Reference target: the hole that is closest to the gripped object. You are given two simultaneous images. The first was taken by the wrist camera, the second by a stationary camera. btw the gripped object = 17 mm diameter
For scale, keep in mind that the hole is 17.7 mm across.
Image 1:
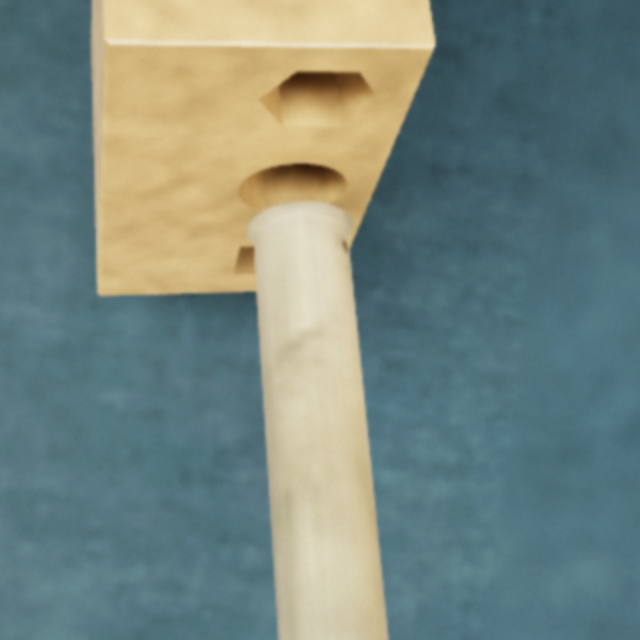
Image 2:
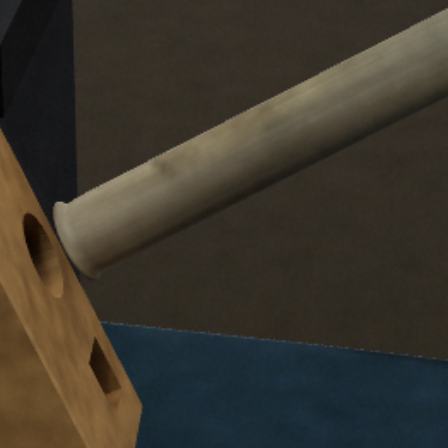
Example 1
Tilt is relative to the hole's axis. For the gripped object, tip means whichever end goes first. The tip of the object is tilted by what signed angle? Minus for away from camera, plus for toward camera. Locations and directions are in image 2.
-4°
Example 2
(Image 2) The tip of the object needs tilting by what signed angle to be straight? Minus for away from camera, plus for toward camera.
+4°
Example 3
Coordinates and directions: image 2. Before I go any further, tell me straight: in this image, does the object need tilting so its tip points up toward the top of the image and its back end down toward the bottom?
Yes
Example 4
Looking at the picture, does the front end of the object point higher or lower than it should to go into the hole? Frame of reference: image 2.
lower
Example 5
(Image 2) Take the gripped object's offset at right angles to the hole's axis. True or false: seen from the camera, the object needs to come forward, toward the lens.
True
